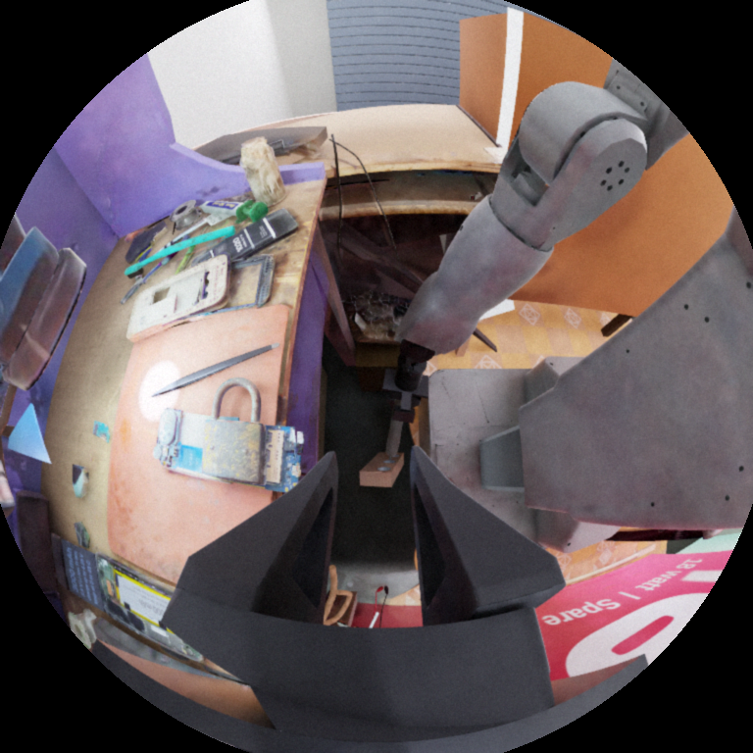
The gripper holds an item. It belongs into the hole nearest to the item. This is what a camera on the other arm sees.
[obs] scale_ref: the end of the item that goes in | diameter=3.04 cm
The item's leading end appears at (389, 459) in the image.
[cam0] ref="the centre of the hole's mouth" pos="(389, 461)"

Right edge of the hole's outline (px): (395, 461)
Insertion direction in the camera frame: [0.02, 1.00, -0.07]
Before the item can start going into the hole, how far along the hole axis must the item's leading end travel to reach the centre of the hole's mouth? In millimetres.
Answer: Unclear at this size: roughly 0 to 17 mm. A closer look would help.
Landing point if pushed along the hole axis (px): (390, 461)
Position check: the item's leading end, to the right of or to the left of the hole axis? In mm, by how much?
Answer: Hard to tell from this view: somewhere between 9.0 mm left and 3.0 mm right. A closer look or another angle would help.
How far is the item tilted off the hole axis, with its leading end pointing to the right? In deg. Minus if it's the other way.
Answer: -11
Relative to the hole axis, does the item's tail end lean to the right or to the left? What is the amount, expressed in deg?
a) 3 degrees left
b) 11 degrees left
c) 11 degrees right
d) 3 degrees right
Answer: c
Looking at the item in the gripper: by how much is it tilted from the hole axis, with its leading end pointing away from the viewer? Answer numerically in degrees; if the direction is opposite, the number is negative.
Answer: +10
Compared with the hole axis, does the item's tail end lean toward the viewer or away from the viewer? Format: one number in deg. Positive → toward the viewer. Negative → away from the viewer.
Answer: +10
